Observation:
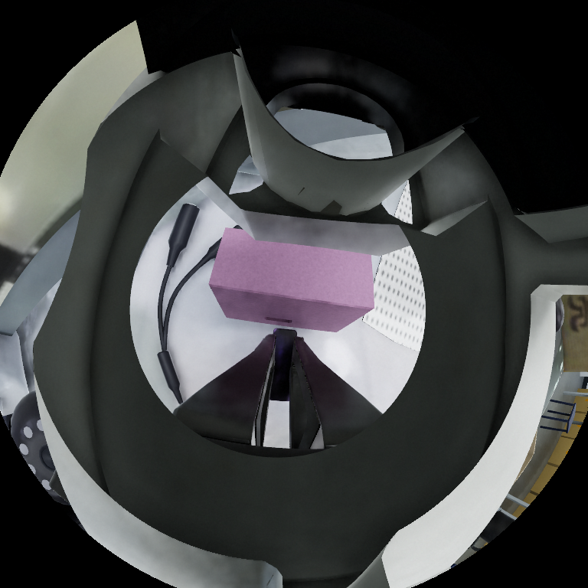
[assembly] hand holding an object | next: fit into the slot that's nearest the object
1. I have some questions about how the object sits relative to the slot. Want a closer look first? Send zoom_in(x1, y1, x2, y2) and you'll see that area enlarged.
zoom_in(200, 260, 350, 410)
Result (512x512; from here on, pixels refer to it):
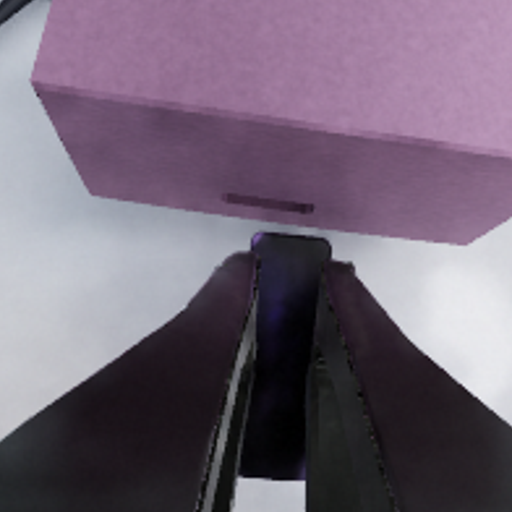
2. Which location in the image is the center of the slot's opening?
(267, 203)
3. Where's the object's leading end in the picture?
(292, 234)
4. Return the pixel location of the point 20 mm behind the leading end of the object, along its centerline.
(280, 361)
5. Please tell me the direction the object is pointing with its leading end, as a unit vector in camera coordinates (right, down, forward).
[0.09, -0.97, 0.22]
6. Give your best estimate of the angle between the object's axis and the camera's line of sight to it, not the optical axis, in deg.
86
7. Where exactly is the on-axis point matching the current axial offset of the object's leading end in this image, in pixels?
(264, 228)
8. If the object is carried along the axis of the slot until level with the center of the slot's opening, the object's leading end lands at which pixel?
(294, 209)
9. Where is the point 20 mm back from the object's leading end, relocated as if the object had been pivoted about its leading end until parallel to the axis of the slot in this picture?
(278, 362)
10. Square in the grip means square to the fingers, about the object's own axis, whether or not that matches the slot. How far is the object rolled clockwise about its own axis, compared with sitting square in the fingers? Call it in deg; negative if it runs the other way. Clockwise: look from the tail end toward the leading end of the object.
+1
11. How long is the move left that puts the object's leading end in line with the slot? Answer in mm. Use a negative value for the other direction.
+4
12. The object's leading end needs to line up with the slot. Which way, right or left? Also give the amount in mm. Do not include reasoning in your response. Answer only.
4 mm left
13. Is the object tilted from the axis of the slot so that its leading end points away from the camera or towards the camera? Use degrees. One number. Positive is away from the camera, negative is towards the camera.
-9
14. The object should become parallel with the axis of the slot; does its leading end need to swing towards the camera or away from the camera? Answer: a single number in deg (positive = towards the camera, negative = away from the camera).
-9
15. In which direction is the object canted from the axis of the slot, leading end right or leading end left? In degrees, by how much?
1° left
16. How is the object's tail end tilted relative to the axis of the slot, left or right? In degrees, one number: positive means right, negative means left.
+1
